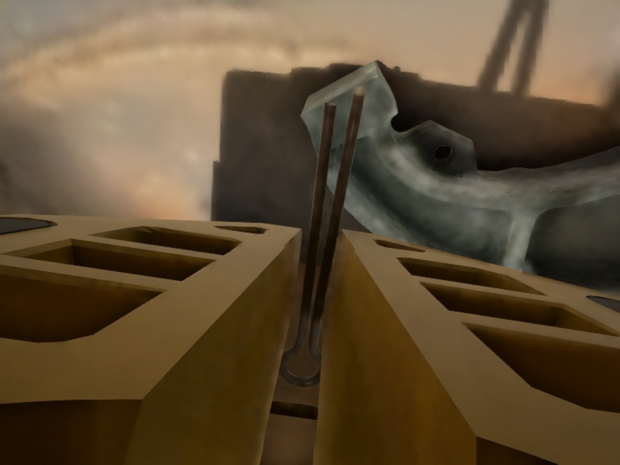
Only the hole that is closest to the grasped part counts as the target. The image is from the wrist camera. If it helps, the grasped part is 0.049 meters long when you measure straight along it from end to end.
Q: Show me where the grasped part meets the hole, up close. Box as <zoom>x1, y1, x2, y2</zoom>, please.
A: <zoom>150, 135, 480, 465</zoom>
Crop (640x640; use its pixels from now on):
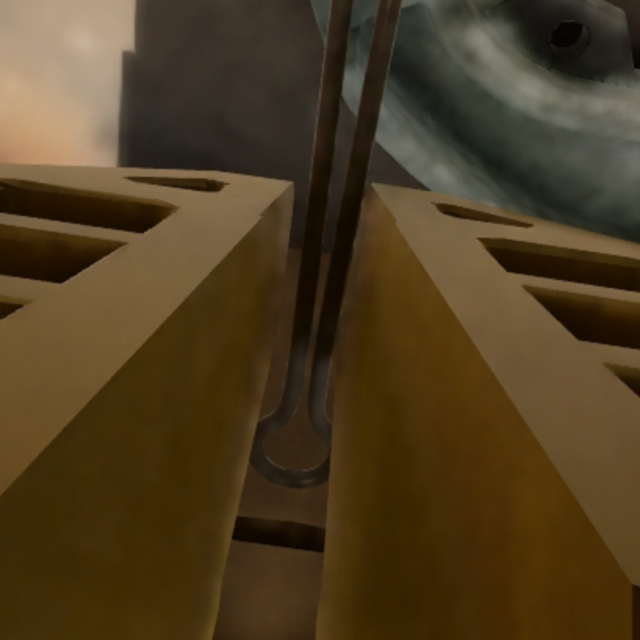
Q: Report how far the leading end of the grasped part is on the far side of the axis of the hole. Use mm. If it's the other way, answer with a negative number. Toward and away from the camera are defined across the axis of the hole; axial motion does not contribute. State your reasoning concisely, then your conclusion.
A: Leading end at [289, 486], hole at [279, 533]
Gap along the axis ≈ 8.5 mm
Pushed straight in, it lands at [280, 558]
Its miss has a component of 24.5 px towards the camera
Scale that way ≈ 8.72 px/mm
Offset = 24.5 / 8.72 = 2.8 mm
Answer: -2.8
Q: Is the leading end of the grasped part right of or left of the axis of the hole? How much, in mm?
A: 0.3 mm right
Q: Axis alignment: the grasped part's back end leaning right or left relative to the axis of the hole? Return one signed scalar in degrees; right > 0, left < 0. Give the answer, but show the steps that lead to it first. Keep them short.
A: Leading end at [289, 486]
30 mm back along its center line: [338, 171]
If it were straight, that would be at [332, 169]
The difference has a component of 5.5 px right
At about 14.26 px/mm, that's 5.5 / 14.26 = 0.4 mm
Its back end leans asin(0.4 / 30) = 1° that way, so its leading end points left
Answer: 1
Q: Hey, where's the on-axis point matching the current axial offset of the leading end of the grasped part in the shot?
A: [289, 462]
